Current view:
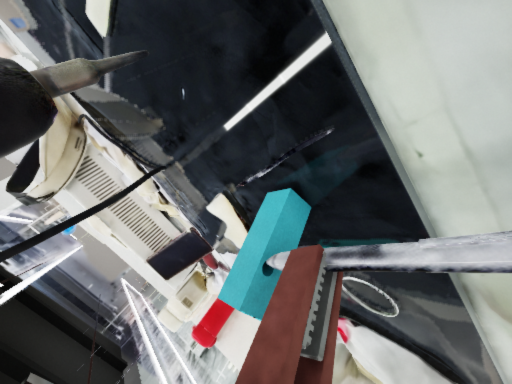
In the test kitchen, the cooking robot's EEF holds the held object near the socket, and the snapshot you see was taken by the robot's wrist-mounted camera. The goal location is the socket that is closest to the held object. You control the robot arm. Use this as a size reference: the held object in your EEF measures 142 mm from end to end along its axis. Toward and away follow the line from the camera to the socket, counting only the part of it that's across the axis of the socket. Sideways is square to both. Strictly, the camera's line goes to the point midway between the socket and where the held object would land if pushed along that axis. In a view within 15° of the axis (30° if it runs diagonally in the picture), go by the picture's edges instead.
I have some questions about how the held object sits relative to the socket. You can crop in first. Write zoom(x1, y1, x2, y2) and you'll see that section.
zoom(200, 200, 300, 300)
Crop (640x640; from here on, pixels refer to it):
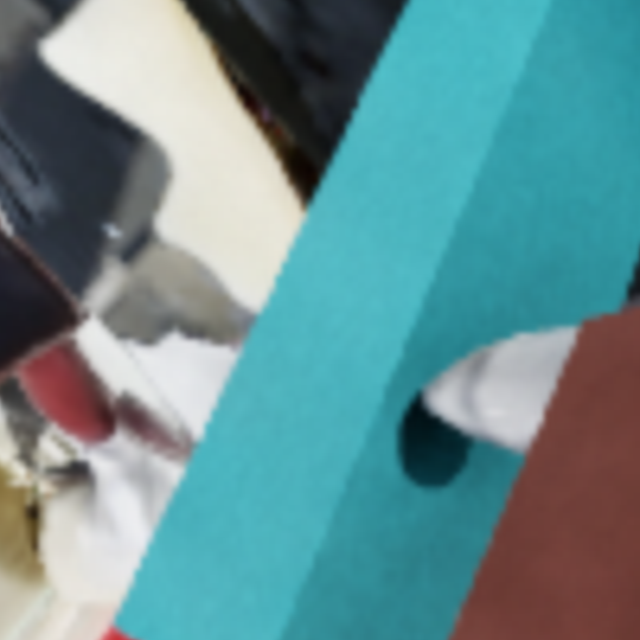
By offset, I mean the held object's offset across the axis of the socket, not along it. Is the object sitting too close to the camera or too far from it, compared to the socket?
Too close
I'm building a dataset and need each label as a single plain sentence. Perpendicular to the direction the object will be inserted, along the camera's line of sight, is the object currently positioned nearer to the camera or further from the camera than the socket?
It is positioned nearer to the camera.
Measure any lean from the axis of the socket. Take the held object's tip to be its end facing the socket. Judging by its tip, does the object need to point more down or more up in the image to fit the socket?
up
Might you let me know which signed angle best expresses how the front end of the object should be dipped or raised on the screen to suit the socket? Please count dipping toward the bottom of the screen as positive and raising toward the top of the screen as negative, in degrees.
-9°
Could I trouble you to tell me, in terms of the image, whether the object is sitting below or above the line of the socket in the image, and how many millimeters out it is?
Above, 3.4 mm
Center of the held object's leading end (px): (428,396)
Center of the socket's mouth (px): (437,433)
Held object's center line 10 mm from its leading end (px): (491,393)
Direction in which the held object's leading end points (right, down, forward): [-0.58, 0.28, 0.77]
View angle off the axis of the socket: 40°
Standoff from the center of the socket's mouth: 2.7 mm
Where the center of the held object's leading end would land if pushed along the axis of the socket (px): (413,393)
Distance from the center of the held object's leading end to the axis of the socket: 5.6 mm
